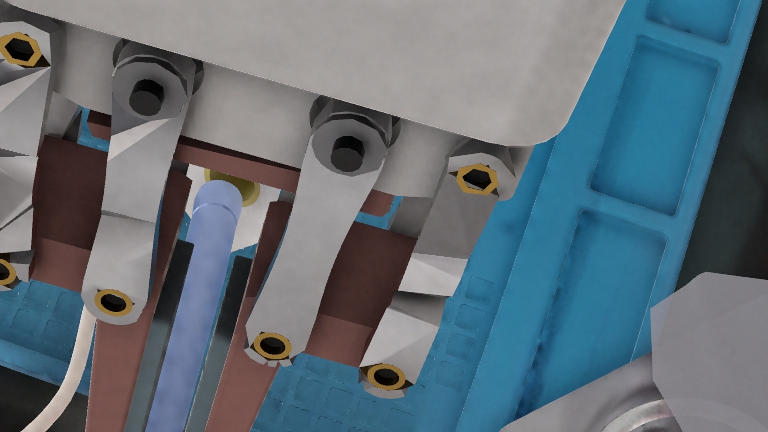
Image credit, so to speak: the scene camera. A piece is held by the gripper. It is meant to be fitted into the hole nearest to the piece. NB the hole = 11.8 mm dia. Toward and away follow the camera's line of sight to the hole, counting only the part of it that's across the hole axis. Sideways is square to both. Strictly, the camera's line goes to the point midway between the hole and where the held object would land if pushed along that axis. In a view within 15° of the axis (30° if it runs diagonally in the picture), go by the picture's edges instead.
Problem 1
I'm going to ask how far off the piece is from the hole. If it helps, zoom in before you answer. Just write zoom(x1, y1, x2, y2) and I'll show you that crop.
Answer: zoom(50, 90, 270, 310)
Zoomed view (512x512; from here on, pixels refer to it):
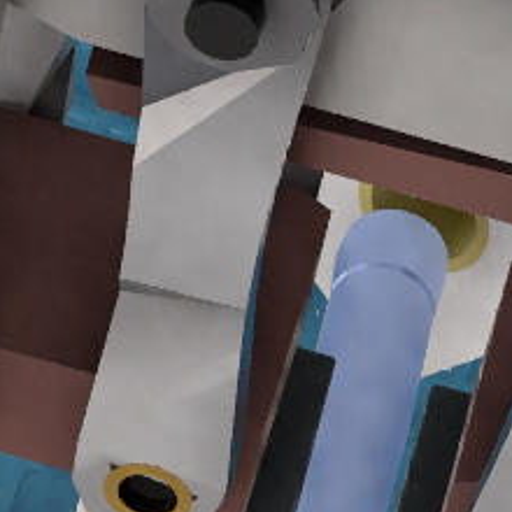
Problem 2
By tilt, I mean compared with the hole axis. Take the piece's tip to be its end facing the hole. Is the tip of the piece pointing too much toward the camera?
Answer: No
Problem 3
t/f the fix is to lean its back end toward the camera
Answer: false
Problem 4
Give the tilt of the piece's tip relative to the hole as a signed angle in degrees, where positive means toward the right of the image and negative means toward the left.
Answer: -14°
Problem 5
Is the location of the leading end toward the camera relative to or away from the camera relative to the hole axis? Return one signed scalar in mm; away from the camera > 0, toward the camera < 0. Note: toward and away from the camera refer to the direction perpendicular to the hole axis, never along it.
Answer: +0.1
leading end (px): (395, 248)
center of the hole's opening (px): (423, 212)
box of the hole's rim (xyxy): [371, 162, 476, 260]
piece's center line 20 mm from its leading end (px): (369, 360)
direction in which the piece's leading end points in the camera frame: [0.05, -0.55, 0.84]
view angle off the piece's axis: 33°
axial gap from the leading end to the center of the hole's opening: 6.5 mm
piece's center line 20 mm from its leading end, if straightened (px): (302, 361)
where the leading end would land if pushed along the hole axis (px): (424, 213)
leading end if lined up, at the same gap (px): (394, 247)
